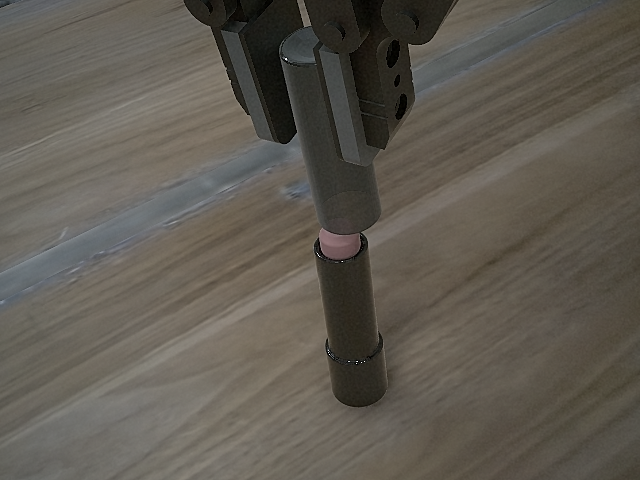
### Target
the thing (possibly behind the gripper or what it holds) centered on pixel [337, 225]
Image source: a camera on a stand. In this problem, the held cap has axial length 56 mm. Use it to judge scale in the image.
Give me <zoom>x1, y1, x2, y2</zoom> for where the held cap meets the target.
<zoom>300, 140, 420, 260</zoom>
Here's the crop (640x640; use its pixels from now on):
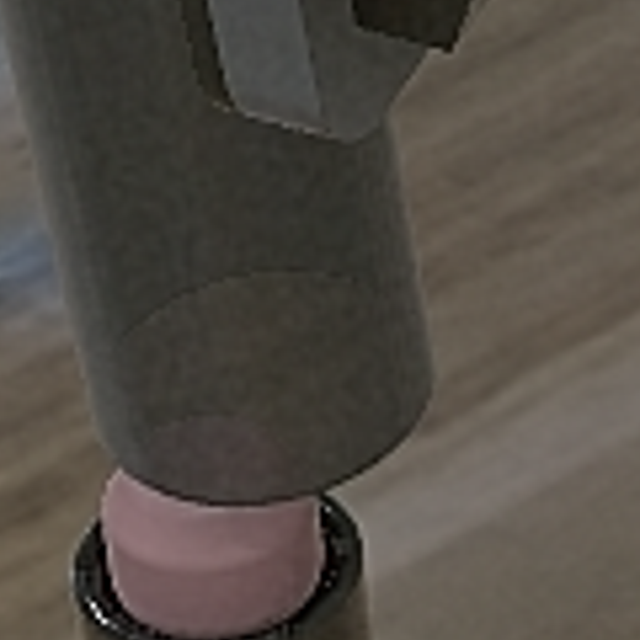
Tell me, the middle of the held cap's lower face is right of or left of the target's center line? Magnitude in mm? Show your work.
Bottom at (262, 385), target at (202, 458)
Gap along the axis ≈ 2.7 mm
Pushed straight on, it lands at (267, 425)
Its miss has a component of 68.9 px right
Scale that way ≈ 18.7 px/mm
Offset = 68.9 / 18.7 = 3.7 mm
Answer: right, 3.7 mm
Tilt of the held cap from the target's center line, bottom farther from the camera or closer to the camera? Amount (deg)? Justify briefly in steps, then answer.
Bottom at (262, 385)
10 mm back along its center line: (234, 246)
If it were straight, that would be at (243, 234)
The difference has a component of 9.2 px closer to the camera
At about 11.33 px/mm, that's 9.2 / 11.33 = 0.8 mm
Its back end leans asin(0.8 / 10) = 5° that way, so its bottom points farther from the camera
Answer: farther, 5 degrees
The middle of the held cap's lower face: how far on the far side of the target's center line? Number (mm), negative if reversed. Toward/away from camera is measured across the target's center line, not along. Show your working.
Bottom at (262, 385), target at (202, 458)
Gap along the axis ≈ 2.7 mm
Pushed straight on, it lands at (267, 425)
Its miss has a component of 24.2 px farther from the camera
Scale that way ≈ 11.59 px/mm
Offset = 24.2 / 11.59 = 2.1 mm
Answer: 2.1
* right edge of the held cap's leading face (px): (435, 355)
